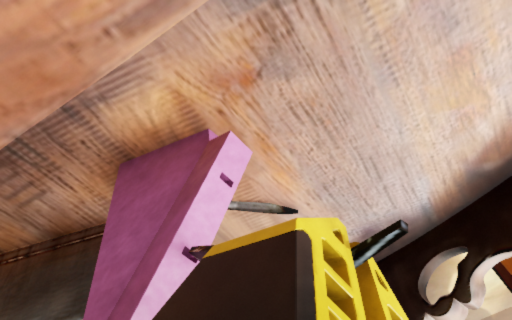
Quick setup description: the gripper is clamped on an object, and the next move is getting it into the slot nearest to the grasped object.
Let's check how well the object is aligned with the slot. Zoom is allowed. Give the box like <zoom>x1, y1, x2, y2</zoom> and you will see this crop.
<zoom>140, 190, 240, 290</zoom>
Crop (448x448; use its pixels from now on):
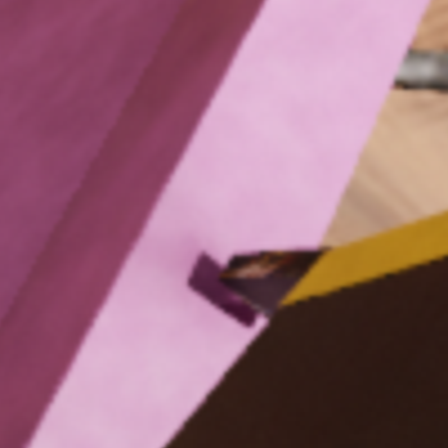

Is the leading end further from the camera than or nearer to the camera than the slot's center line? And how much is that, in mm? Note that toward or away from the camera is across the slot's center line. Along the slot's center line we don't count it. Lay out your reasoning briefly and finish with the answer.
Leading end at (250,286), slot at (226,291)
Gap along the axis ≈ 4.4 mm
Pushed straight in, it lands at (230,289)
Its miss has a component of 4.2 px further from the camera
Scale that way ≈ 6.69 px/mm
Offset = 4.2 / 6.69 = 0.6 mm
=> 0.6 mm further

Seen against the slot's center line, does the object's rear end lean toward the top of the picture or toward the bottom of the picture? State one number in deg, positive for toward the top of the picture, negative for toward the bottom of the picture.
-5

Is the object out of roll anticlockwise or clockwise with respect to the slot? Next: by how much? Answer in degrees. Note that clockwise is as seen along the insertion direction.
6° clockwise

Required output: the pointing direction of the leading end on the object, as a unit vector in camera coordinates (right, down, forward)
[-0.53, 0.18, 0.83]
